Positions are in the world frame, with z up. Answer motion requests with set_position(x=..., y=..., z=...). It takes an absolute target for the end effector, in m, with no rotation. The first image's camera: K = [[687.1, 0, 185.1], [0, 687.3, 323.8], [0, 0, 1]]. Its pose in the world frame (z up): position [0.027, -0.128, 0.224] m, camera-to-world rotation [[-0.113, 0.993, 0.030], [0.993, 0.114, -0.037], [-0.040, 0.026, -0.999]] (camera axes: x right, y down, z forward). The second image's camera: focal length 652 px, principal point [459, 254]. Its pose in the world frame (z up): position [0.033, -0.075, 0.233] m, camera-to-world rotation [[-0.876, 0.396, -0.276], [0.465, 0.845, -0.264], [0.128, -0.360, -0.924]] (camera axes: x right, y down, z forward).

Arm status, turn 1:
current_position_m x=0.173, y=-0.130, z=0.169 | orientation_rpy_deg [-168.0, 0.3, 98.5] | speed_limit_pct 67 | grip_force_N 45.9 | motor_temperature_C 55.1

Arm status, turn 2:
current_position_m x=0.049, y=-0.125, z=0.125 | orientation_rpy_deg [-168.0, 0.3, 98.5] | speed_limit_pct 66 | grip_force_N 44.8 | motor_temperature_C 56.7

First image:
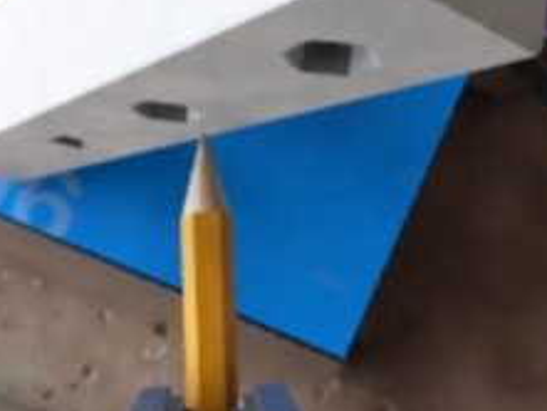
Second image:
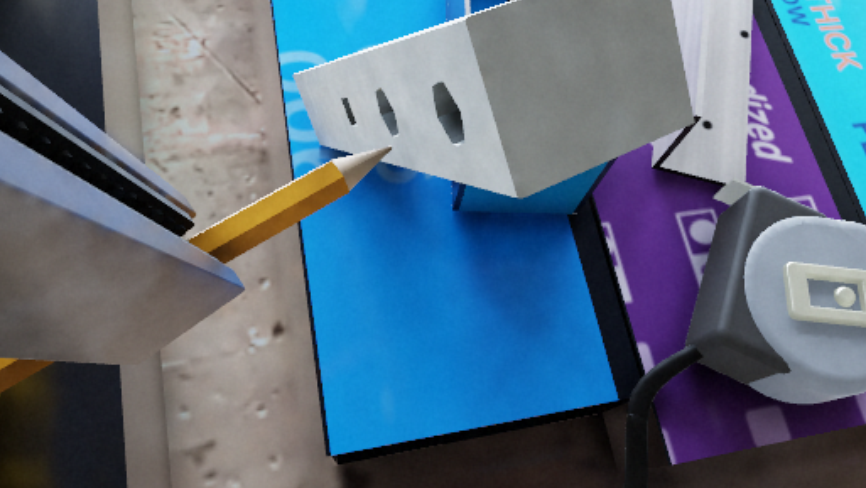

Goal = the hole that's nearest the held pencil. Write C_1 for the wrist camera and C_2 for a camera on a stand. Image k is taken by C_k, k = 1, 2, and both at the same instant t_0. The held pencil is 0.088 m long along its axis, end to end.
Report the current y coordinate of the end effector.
-0.125
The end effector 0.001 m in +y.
set_position(x=0.049, y=-0.124, z=0.125)
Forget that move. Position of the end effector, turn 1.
x=0.173, y=-0.130, z=0.169
